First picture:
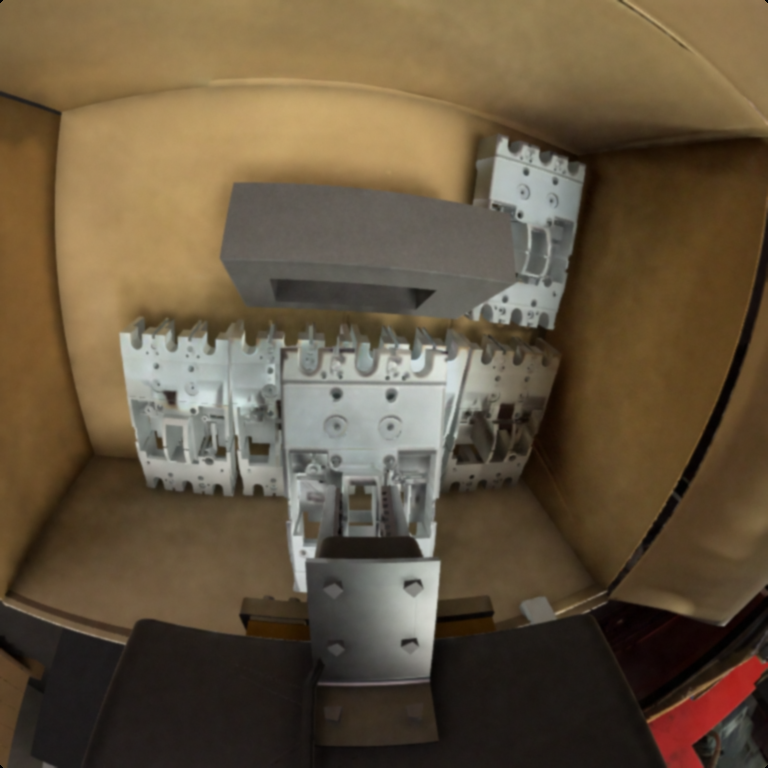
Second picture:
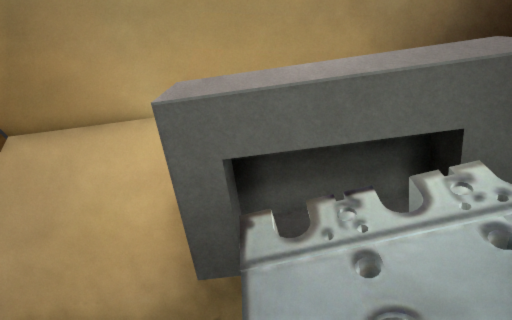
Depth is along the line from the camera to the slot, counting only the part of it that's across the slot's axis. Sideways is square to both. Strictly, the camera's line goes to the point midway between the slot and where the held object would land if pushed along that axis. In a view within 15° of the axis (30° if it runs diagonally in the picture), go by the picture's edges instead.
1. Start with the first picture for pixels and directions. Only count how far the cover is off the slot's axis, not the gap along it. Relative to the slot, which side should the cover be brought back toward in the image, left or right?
Left

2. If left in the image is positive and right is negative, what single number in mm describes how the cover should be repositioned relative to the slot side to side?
+7 mm

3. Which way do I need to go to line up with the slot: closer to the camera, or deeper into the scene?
Deeper into the scene.

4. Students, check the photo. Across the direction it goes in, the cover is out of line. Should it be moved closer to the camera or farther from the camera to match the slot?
Farther

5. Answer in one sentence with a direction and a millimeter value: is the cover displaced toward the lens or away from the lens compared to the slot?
It is displaced 3 mm toward the lens.

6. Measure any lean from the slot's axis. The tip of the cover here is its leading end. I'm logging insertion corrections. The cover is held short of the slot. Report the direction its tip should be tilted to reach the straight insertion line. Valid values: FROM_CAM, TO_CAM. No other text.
FROM_CAM

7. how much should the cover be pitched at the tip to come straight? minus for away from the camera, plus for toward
-11.9°
